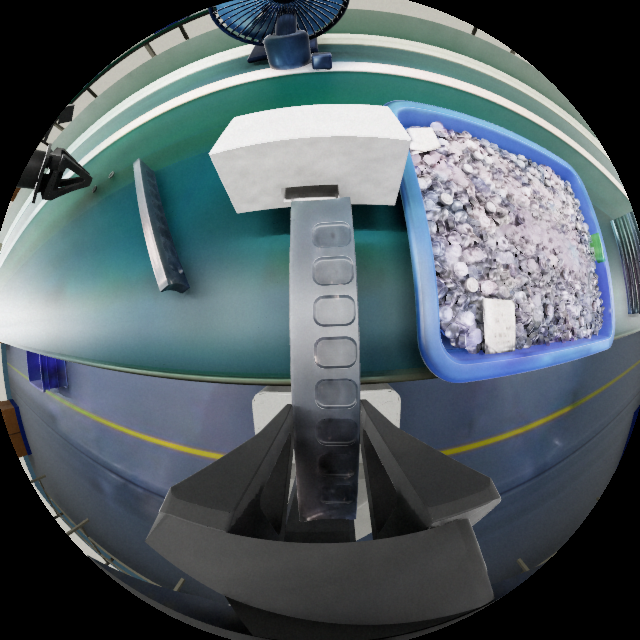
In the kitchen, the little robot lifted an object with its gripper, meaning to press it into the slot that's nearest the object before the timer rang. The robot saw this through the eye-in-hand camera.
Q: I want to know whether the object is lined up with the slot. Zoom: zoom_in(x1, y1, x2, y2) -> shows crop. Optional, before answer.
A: zoom_in(140, 130, 450, 440)
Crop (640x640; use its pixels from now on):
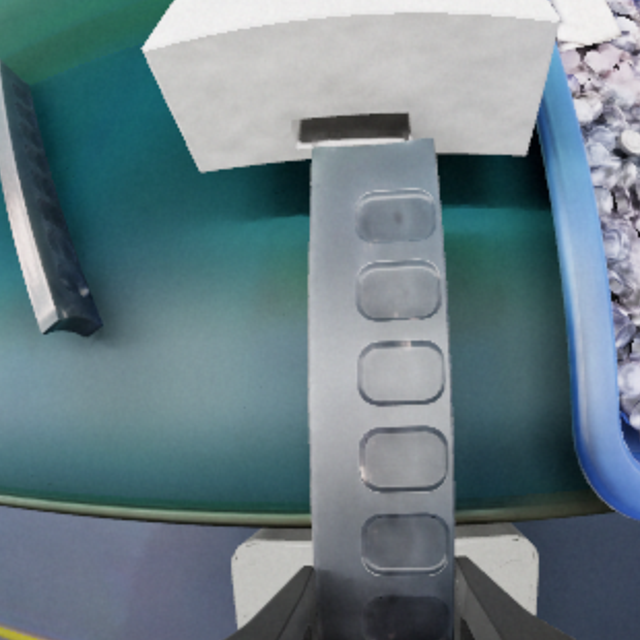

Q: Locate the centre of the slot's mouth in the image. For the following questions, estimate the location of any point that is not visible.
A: (351, 130)

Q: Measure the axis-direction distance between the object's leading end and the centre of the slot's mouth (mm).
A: 12

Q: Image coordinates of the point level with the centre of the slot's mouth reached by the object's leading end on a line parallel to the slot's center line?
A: (373, 124)

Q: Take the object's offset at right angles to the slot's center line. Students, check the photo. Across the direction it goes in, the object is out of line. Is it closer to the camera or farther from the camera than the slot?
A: Closer

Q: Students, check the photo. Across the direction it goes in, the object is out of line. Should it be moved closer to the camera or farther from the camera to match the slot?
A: Farther

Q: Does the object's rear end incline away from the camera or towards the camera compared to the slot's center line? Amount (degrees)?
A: 13° away

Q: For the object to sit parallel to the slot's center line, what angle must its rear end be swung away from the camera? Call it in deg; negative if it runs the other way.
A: -13

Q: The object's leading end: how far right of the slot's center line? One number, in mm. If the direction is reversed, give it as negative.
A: 7

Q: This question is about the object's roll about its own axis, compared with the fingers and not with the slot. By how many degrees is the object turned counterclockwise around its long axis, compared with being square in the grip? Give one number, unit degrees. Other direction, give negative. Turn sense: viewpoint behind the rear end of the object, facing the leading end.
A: 5

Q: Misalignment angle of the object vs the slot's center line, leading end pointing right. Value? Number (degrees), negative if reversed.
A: -1

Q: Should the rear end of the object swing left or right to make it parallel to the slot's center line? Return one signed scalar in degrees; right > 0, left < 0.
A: -1

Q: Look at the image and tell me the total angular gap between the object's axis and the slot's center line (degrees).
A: 13
